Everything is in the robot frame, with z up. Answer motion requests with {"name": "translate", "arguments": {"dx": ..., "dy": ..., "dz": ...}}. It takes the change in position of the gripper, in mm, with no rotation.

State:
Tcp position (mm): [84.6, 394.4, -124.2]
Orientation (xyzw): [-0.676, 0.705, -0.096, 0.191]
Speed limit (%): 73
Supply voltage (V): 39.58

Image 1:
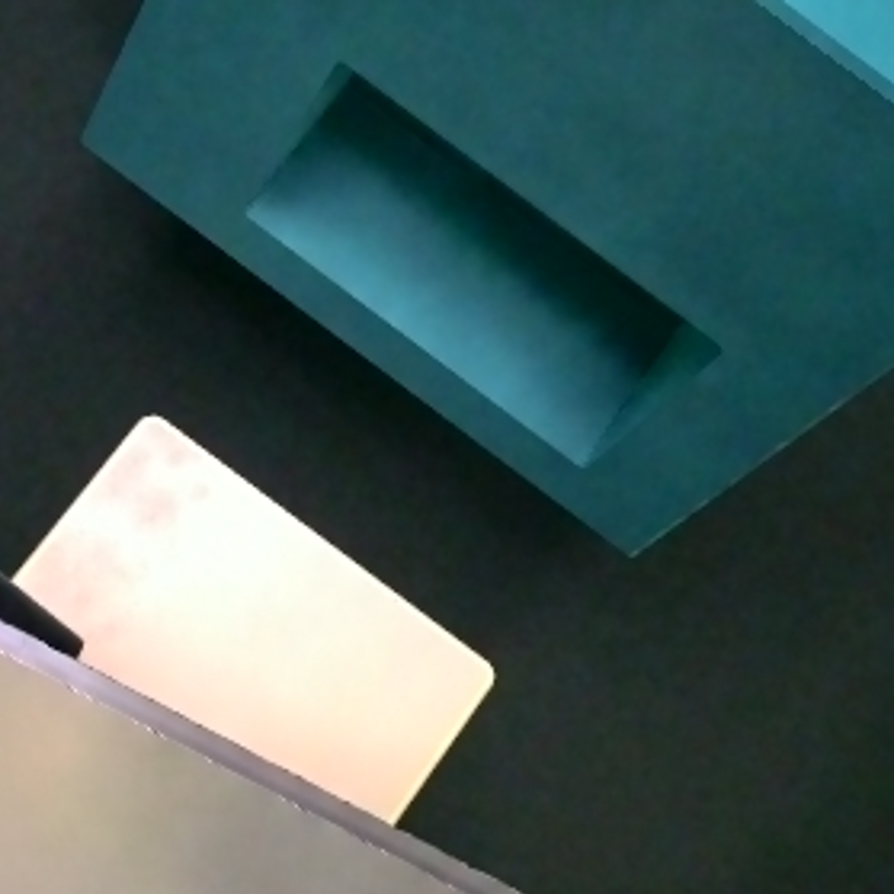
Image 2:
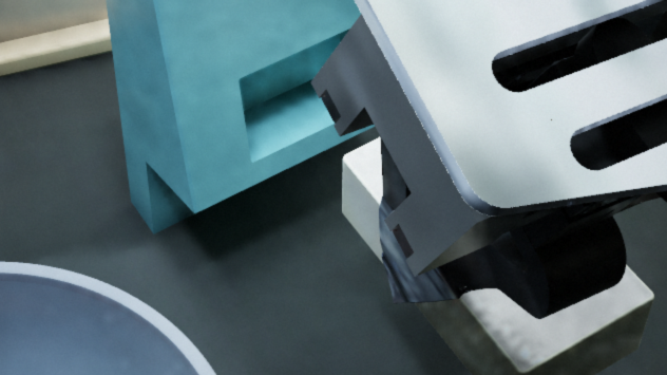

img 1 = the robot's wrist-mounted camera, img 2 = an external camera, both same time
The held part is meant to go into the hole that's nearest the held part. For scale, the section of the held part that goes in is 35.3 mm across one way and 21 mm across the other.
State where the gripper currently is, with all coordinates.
[84.6, 394.4, -124.2]
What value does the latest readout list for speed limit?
73%
